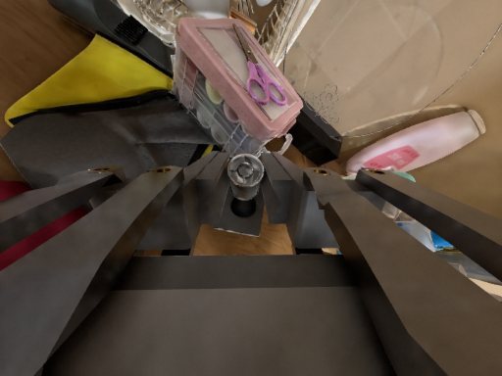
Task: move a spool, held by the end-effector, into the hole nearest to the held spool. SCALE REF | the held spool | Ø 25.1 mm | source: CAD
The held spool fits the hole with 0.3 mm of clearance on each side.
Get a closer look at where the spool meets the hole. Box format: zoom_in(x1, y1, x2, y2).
zoom_in(190, 140, 290, 240)
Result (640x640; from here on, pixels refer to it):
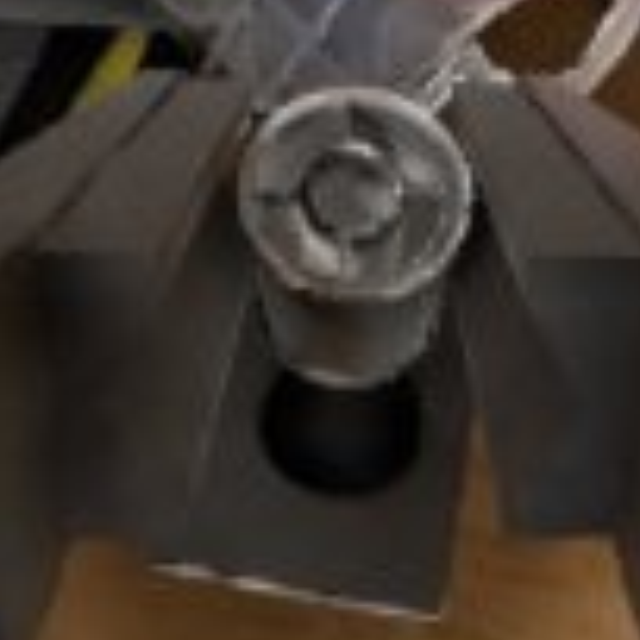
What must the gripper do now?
Move the spool 1 mm to the left and 12 mm toward the bottom of the picture. Then push it straight in.
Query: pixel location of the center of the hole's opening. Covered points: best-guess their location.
(342, 407)
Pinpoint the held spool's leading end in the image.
(349, 298)
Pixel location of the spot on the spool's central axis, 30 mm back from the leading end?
(353, 203)
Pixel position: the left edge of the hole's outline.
(253, 406)
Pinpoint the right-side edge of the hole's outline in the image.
(430, 408)
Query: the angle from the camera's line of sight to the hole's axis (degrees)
12°
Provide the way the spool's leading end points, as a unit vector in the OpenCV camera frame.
[-0.05, 0.33, 0.94]
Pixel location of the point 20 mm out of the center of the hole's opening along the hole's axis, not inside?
(342, 373)
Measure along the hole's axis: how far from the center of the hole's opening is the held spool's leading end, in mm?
Can't tell exactly when looking along the axis: probably 12 to 27 mm. A look from the side would settle it.
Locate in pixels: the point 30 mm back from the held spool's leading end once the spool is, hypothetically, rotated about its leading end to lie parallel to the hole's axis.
(351, 205)
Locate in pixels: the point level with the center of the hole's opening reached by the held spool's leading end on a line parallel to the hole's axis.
(348, 330)
